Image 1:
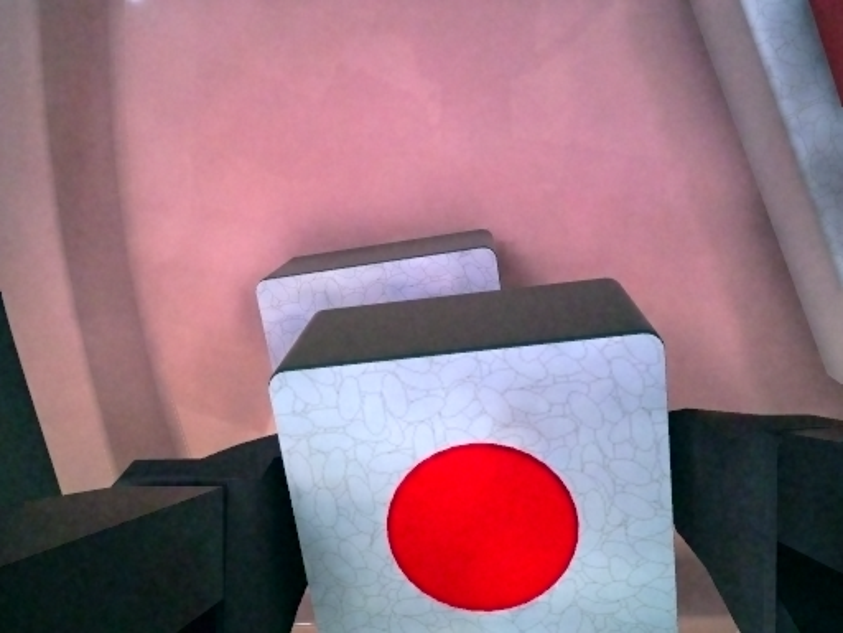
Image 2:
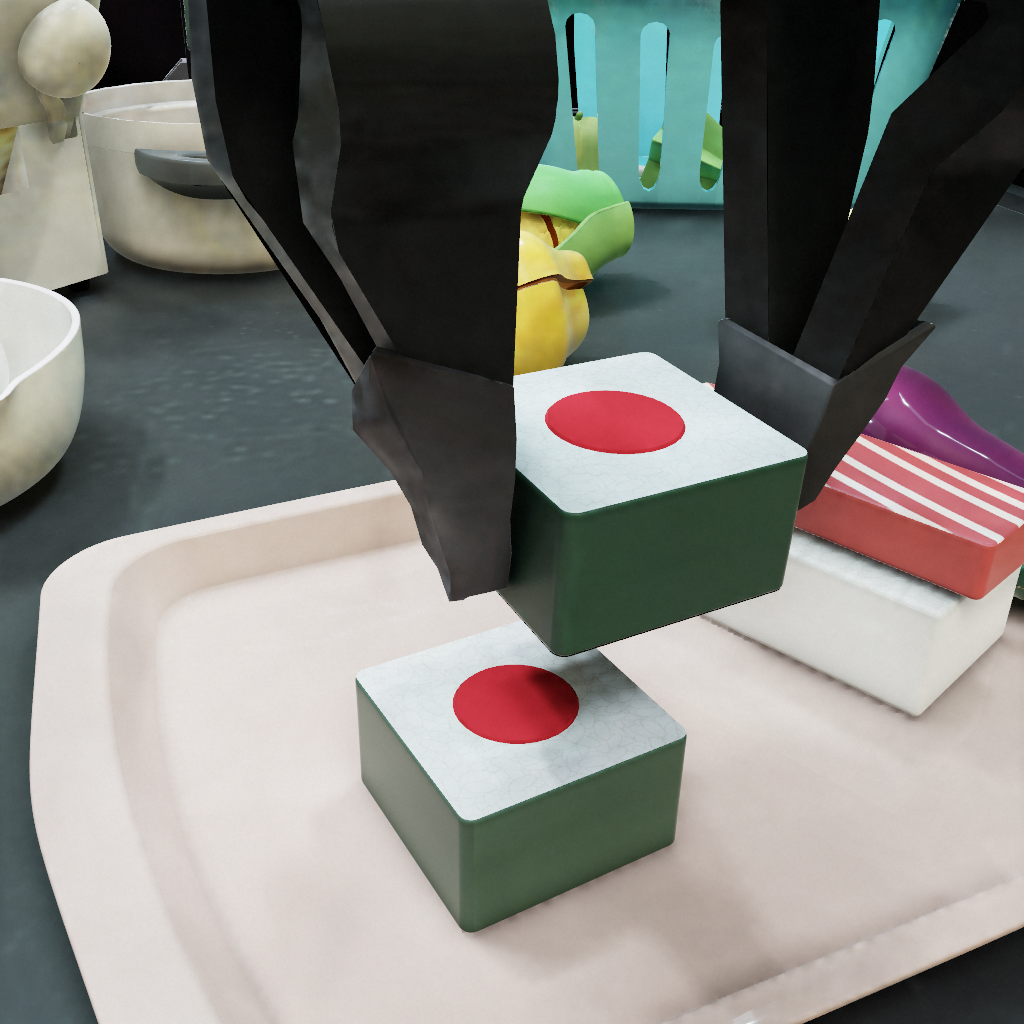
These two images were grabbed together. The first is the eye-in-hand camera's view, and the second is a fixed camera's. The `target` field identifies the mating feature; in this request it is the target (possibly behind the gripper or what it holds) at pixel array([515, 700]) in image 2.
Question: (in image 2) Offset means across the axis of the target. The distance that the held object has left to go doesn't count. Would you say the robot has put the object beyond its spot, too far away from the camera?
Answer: Yes
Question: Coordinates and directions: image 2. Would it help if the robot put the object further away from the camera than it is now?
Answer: No
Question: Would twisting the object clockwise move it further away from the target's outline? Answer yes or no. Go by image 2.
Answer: Yes
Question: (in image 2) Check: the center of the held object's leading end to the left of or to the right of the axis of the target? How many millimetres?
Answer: Right, 11.6 mm
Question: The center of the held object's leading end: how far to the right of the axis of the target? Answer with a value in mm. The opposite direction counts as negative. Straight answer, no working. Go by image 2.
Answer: 11.6
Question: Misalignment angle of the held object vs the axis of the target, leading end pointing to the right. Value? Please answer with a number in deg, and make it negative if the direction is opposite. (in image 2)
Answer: -1
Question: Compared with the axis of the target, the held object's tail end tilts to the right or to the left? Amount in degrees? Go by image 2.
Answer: Right, 1°
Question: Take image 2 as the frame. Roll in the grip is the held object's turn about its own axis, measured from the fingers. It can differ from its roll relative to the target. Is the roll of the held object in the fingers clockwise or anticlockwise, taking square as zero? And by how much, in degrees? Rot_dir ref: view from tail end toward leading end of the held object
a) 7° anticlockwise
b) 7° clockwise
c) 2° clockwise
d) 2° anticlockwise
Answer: d
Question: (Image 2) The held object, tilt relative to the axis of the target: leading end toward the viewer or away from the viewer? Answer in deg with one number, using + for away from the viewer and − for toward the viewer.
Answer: 2
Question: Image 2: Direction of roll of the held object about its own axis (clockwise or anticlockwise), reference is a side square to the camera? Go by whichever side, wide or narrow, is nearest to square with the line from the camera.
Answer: Anticlockwise
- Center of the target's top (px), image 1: [392, 382]
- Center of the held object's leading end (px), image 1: [479, 435]
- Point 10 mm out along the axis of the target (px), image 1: [385, 405]
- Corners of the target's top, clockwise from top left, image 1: [250, 280], [496, 244], [529, 479], [298, 506]
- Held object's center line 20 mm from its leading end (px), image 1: [481, 524]
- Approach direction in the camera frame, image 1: [0.06, -0.24, 0.97]
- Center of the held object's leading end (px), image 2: [602, 554]
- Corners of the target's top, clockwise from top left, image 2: [349, 670], [555, 606], [694, 733], [464, 824]
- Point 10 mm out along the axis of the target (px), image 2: [517, 644]
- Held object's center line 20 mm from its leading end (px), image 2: [614, 428]
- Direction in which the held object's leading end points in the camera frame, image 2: [-0.04, 0.86, 0.51]
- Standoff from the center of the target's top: 21.9 mm
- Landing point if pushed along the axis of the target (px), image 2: [594, 679]
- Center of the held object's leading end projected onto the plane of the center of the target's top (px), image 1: [478, 379]
